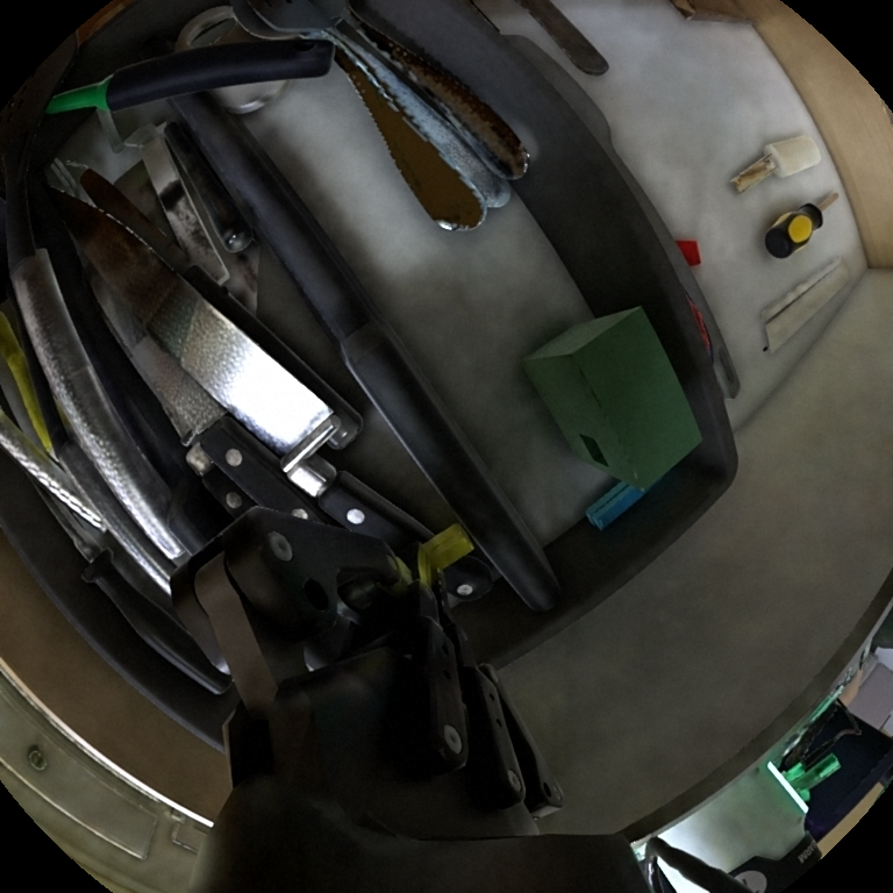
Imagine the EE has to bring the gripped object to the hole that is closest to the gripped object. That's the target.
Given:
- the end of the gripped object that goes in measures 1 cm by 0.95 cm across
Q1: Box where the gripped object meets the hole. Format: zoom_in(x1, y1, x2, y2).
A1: zoom_in(300, 300, 610, 610)
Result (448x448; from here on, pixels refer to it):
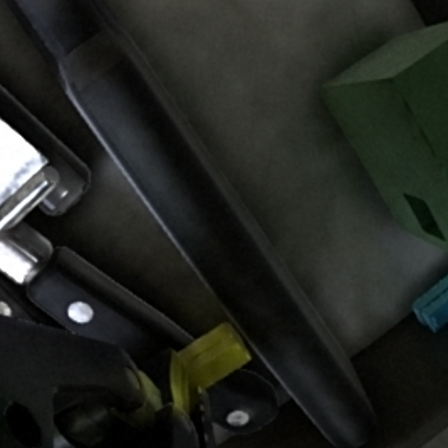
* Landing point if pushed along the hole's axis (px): (418, 213)
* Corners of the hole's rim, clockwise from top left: (401, 192), (424, 200), (447, 242), (423, 231)
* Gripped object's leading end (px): (239, 339)
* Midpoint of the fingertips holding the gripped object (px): (160, 387)
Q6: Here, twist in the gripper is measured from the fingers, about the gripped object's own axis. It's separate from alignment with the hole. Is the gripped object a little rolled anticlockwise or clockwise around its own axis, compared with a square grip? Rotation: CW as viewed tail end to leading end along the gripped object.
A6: Clockwise
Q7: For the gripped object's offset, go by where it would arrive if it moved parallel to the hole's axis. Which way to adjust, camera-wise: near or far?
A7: Near.
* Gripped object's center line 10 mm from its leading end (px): (210, 358)
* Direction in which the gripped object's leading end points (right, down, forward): [0.83, -0.56, -0.03]
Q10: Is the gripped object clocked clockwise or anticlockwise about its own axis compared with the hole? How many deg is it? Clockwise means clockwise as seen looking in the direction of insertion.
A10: 24.3° clockwise
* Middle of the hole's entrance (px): (424, 216)
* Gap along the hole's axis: 62.9 mm
